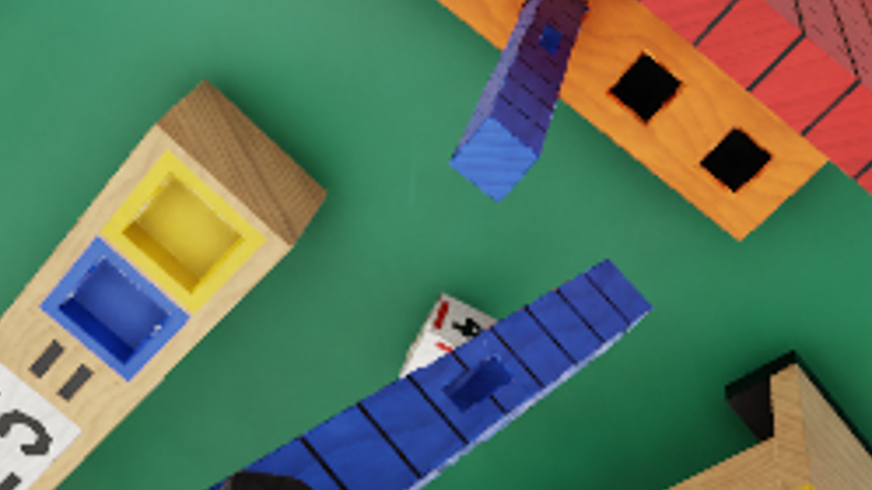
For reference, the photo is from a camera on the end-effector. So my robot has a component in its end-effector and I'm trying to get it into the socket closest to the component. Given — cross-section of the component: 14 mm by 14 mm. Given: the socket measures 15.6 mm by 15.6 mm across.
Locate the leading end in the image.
(607, 304)
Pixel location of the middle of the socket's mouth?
(645, 88)
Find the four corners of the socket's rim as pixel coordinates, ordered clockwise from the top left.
(643, 50), (685, 84), (647, 125), (605, 92)
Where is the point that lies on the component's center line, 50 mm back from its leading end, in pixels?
(505, 372)
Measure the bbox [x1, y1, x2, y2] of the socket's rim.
[605, 50, 685, 125]
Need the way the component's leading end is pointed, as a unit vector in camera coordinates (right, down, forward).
[0.55, -0.32, 0.77]
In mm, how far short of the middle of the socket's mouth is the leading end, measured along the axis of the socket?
Hard to tell from this far: probably 115 to 152 mm. A closer look would help.
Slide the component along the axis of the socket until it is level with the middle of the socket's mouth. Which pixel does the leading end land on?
(638, 95)
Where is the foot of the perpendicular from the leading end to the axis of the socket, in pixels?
(617, 296)
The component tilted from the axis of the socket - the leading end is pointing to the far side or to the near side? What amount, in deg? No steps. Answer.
far side, 11.8 degrees
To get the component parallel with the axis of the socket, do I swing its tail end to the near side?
no
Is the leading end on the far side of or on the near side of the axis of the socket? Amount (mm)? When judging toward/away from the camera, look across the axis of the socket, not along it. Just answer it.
far side, 2 mm
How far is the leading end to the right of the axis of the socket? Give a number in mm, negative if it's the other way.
-2
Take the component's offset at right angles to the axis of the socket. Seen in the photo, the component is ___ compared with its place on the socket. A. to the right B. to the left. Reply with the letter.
B
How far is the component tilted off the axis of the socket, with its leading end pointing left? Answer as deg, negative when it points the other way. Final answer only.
-18.1
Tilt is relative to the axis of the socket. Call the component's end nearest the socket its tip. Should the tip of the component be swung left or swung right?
It should be swung left.
